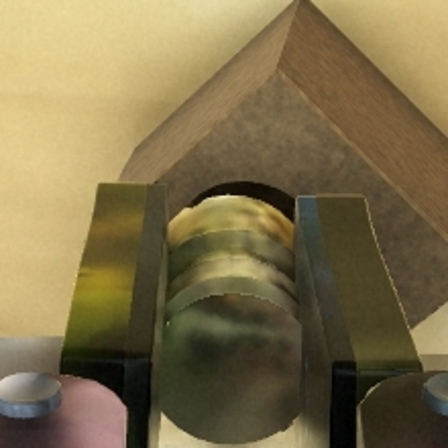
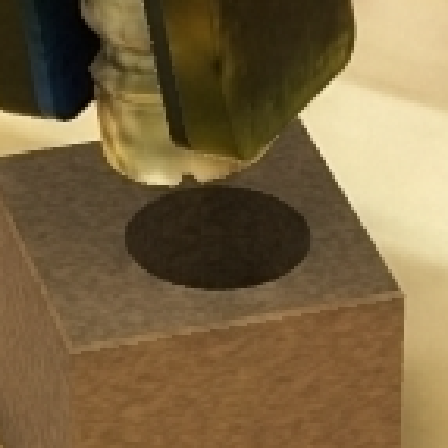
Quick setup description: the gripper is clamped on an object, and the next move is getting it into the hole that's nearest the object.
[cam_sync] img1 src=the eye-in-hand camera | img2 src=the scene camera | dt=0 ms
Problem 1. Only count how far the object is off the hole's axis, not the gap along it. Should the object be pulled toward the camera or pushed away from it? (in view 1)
pushed
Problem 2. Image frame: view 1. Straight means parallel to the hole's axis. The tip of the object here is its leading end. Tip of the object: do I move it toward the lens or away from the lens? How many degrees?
Toward the lens, 4°
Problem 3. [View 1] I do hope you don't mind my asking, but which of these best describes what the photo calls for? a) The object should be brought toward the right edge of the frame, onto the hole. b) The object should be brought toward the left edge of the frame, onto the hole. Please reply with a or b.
a
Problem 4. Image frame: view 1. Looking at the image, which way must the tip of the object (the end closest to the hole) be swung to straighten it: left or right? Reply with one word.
right
